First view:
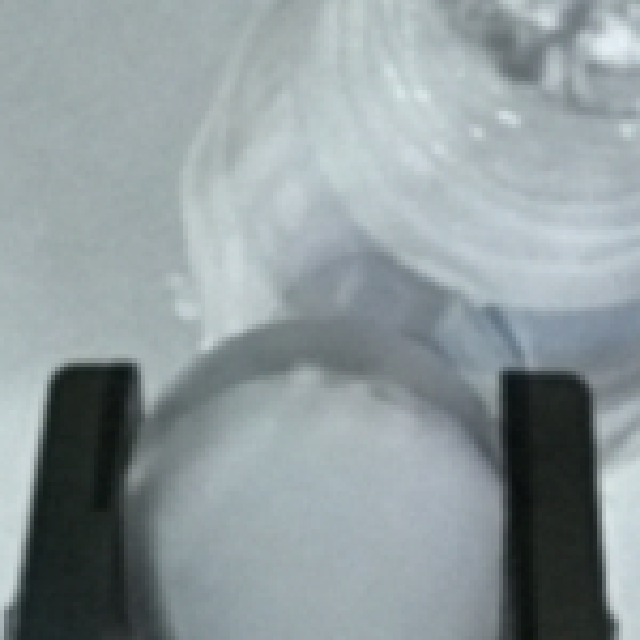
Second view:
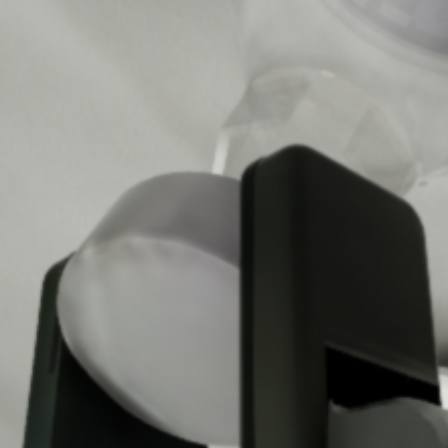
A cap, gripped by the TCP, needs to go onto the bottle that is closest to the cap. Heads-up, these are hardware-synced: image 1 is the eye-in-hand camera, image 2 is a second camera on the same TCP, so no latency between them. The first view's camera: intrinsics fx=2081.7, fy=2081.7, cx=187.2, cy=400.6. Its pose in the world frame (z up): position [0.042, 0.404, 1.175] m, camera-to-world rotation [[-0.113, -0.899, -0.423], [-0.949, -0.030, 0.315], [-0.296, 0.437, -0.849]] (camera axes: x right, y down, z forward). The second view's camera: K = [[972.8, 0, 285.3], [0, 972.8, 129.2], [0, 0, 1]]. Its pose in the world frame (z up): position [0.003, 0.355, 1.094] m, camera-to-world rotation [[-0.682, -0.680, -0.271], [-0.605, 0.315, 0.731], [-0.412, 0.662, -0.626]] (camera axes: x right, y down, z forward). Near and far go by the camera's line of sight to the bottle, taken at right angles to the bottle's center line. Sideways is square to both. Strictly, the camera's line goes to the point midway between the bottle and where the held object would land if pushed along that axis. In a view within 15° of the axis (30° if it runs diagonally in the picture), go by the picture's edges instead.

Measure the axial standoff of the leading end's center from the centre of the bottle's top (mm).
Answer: 16
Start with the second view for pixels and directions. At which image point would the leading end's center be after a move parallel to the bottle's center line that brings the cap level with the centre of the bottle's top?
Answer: (283, 177)
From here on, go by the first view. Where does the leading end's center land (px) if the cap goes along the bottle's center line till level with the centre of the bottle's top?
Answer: (366, 403)
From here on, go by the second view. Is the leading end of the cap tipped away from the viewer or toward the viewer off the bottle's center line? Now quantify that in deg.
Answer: 13.0° away
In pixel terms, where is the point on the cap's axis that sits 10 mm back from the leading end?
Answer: (189, 338)
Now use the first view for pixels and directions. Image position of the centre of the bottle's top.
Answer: (367, 430)
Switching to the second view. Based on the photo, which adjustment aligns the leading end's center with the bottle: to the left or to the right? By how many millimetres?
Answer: 2 mm right
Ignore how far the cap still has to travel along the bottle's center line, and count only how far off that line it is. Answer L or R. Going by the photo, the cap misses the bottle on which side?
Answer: L
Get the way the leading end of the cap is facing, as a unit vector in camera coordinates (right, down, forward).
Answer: [0.32, -0.53, 0.79]
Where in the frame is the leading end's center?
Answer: (224, 276)
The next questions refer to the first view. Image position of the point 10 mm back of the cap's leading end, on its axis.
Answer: (315, 551)
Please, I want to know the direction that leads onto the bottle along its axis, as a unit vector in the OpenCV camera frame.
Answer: [0.30, -0.44, 0.85]
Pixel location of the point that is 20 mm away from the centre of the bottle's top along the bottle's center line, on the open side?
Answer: (308, 549)
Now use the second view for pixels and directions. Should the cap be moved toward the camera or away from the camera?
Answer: away from the camera
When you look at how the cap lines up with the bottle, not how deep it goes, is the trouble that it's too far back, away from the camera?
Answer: No
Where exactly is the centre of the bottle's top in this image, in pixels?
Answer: (297, 191)
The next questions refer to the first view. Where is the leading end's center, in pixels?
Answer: (320, 494)
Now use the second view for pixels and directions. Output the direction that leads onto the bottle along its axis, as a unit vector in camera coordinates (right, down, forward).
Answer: [0.41, -0.66, 0.63]
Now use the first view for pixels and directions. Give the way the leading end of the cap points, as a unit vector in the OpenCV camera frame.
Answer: [0.09, -0.37, 0.92]
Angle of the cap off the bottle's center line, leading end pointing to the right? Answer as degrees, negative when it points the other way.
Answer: -9.0
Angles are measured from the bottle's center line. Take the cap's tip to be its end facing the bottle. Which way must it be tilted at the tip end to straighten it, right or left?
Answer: right
